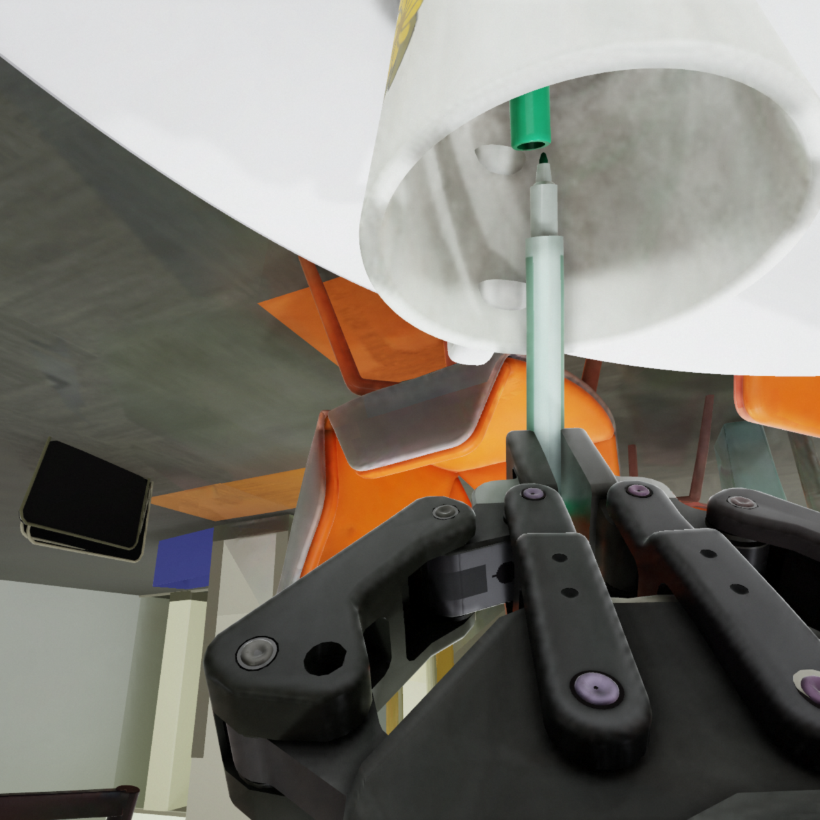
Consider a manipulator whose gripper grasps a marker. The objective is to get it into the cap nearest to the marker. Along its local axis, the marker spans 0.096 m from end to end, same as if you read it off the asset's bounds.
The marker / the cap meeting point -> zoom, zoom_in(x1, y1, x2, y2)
zoom_in(440, 70, 640, 270)
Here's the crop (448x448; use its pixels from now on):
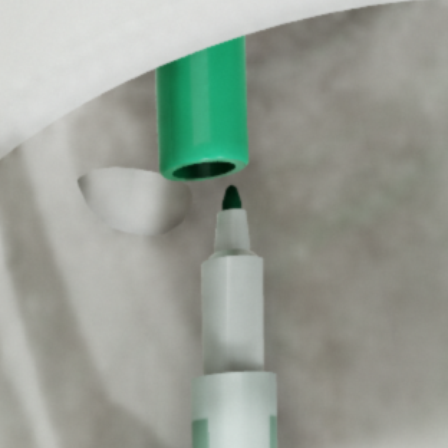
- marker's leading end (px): (231, 184)
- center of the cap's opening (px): (203, 170)
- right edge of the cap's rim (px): (235, 166)
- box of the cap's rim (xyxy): [172, 161, 235, 178]
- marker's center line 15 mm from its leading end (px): (232, 320)
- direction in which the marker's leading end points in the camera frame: [-0.04, -0.99, -0.15]
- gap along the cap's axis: 2.1 mm
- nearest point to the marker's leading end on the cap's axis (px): (204, 189)
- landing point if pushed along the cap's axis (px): (230, 165)

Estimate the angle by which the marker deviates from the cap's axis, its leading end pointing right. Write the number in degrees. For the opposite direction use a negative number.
1

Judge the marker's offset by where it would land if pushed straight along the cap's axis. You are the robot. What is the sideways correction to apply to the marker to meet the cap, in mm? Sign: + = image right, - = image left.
-3.1 mm

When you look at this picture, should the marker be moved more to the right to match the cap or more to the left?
left

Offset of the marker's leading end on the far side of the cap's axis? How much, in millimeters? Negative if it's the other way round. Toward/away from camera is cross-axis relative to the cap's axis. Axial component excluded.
-0.4
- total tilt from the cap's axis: 2°
